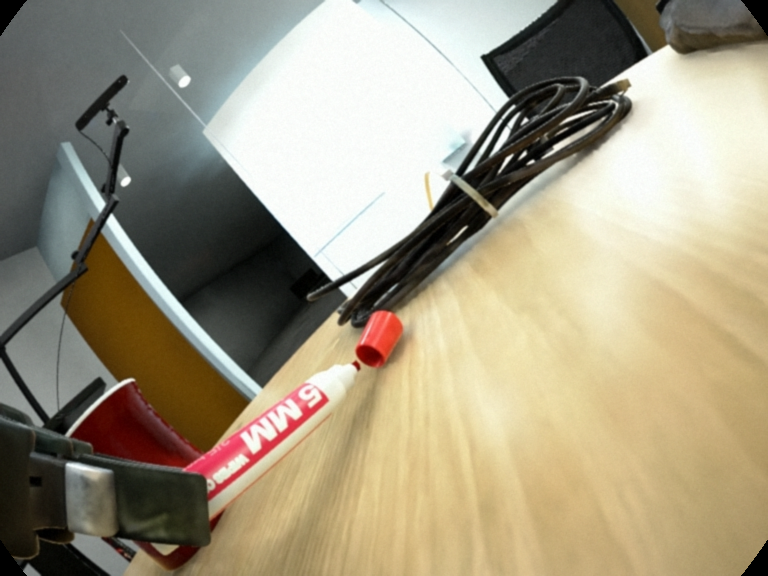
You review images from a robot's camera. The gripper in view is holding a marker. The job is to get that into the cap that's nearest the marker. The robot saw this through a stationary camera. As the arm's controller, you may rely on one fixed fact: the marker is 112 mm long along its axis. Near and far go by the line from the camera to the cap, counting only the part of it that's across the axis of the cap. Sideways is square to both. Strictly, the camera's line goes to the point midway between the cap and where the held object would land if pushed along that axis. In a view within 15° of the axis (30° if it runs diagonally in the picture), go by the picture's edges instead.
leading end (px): [358, 362]
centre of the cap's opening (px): [369, 356]
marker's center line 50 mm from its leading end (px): [280, 427]
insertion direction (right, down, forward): [0.35, -0.53, 0.77]
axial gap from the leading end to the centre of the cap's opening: 4.0 mm
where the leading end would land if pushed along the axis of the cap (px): [362, 356]

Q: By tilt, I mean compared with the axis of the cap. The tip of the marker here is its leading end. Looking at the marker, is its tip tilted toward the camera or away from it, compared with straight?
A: away

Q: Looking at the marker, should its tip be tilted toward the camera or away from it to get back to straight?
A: toward

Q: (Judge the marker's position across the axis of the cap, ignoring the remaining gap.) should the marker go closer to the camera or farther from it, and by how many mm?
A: closer to the camera, 3.1 mm

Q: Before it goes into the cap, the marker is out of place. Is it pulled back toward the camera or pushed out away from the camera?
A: Pushed out

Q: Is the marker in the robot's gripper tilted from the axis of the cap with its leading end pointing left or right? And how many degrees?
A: right, 14.4°

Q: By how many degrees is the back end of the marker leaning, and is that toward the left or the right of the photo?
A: 14.4°, toward the left.
